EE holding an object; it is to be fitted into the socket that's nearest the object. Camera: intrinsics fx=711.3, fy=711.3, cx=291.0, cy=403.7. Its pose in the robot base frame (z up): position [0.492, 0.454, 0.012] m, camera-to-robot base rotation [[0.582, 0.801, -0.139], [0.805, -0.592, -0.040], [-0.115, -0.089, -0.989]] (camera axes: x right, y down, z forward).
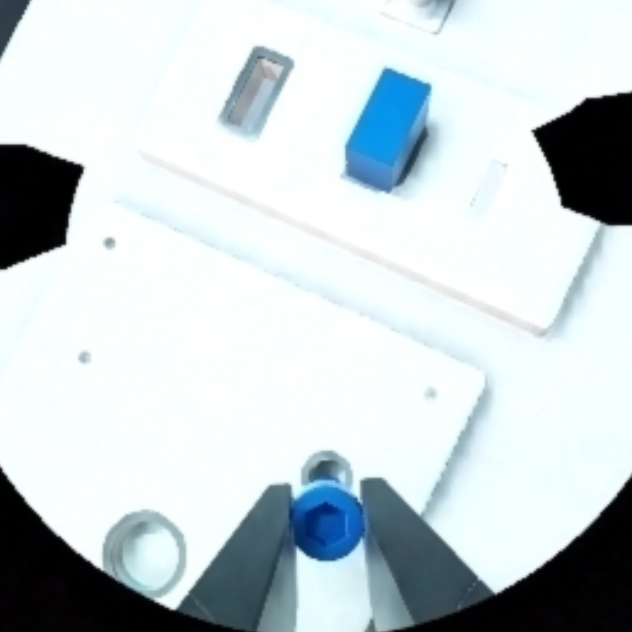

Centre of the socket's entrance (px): (327, 477)
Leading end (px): (327, 495)
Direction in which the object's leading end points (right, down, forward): [0.05, -0.02, 1.00]
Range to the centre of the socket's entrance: 17.3 cm
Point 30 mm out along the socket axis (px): (317, 479)
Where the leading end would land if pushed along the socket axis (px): (333, 491)
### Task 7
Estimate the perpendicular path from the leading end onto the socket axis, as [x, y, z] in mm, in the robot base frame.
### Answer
[-3.8, 0.8, 0.0]
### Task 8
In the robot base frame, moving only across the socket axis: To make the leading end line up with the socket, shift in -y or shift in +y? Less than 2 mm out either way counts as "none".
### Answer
none
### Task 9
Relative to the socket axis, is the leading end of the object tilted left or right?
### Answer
Left
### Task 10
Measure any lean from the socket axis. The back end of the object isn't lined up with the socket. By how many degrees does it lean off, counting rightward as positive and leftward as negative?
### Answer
+3.5°
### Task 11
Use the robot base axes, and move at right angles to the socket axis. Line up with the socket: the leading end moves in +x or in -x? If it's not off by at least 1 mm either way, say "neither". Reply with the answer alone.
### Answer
-x
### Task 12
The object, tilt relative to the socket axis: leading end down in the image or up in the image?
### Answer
Up
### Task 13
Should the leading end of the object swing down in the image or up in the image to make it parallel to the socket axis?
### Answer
Down
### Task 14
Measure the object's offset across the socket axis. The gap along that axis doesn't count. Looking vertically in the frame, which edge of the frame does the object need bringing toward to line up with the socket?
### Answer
The top edge
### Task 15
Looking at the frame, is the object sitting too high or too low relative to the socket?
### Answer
Too low
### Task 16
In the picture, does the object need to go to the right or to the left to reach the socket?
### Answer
It needs to go to the left.
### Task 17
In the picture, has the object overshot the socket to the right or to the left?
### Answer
It has overshot to the right.
